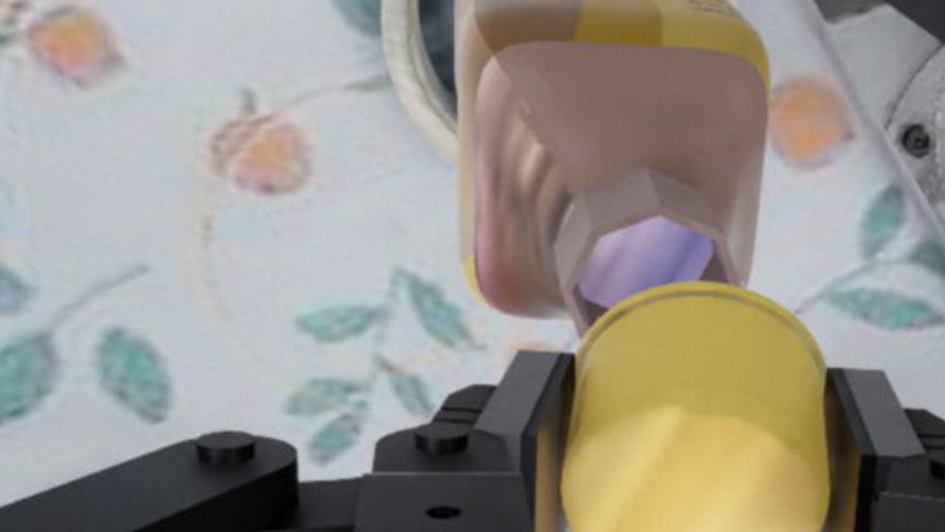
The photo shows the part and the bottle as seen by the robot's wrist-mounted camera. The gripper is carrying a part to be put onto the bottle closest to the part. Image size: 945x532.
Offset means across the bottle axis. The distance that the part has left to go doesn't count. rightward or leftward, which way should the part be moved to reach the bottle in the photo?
leftward

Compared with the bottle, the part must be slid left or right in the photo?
Left

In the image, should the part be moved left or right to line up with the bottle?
Left

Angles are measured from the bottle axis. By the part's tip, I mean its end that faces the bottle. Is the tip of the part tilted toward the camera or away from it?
toward

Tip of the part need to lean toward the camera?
No

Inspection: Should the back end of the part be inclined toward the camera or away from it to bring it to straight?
The back end should be inclined 7° toward the camera.

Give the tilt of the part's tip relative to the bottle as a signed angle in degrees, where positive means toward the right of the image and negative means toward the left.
+13°
